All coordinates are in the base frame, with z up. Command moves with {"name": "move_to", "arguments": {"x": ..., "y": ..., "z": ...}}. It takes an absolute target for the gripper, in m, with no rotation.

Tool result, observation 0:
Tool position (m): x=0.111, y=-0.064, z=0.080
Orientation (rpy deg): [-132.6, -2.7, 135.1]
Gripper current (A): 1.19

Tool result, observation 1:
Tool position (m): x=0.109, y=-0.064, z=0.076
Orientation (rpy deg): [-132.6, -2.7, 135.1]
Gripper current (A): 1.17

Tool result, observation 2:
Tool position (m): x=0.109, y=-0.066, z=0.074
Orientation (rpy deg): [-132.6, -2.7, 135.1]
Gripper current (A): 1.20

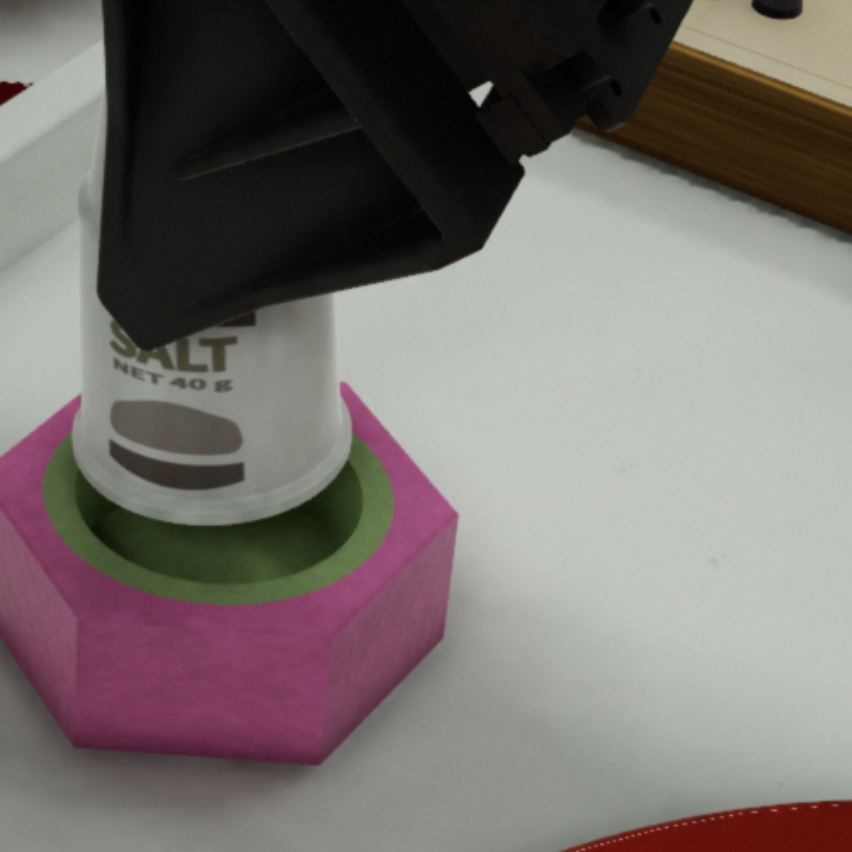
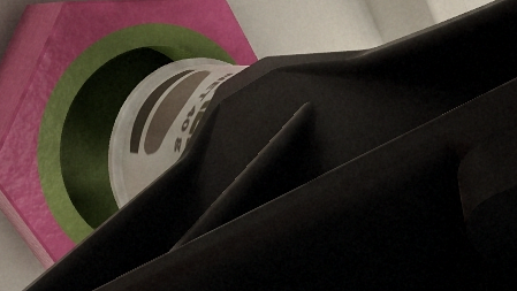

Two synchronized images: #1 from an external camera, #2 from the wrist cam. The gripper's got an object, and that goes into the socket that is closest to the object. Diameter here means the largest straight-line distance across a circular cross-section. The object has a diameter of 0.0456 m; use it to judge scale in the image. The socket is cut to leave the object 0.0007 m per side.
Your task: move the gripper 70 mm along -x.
{"name": "move_to", "arguments": {"x": 0.039, "y": -0.066, "z": 0.074}}
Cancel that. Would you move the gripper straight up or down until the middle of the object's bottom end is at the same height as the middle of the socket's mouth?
{"name": "move_to", "arguments": {"x": 0.109, "y": -0.066, "z": 0.070}}
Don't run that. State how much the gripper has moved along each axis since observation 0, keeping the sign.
x=-0.002, y=-0.002, z=-0.006
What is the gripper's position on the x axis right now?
0.109 m
